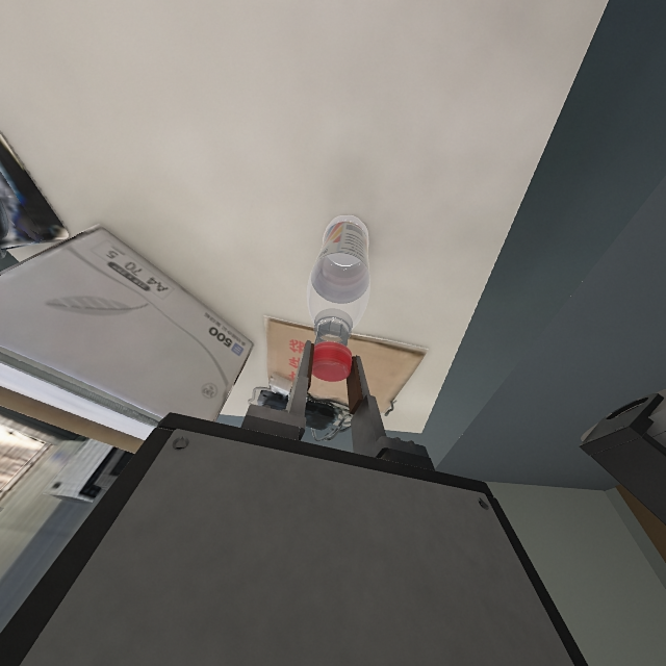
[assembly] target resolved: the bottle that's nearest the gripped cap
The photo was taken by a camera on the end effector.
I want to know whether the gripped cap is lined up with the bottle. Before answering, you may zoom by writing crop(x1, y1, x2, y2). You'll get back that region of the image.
crop(260, 290, 370, 400)
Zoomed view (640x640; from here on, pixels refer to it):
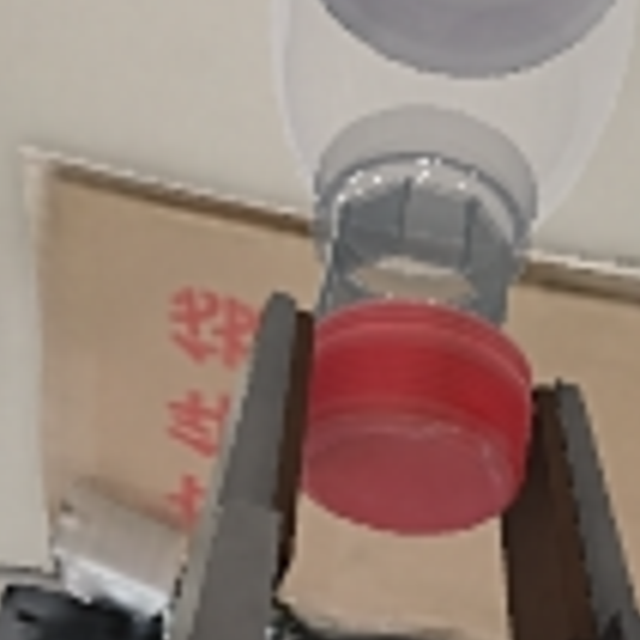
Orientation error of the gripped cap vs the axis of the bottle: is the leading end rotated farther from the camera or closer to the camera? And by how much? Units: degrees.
Closer, 7°
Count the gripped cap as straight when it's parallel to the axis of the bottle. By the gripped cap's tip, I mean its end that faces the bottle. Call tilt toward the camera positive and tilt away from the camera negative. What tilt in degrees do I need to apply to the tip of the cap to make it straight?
-7°
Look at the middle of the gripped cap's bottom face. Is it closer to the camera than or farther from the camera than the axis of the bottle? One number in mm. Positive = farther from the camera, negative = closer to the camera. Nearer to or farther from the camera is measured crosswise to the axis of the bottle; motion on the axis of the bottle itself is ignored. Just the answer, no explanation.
3.9
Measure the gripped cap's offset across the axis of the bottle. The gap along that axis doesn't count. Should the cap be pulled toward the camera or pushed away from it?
pulled
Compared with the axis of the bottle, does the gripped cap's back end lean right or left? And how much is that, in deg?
Left, 1°
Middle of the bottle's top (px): x=408, y=318
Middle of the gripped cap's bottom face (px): x=417, y=368
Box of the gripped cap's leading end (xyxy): [302, 296, 532, 431]
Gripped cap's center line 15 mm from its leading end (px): x=402, y=463
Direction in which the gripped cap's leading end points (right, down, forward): [0.12, -0.77, 0.63]
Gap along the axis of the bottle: 5.3 mm
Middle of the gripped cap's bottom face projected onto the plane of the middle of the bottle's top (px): x=420, y=339
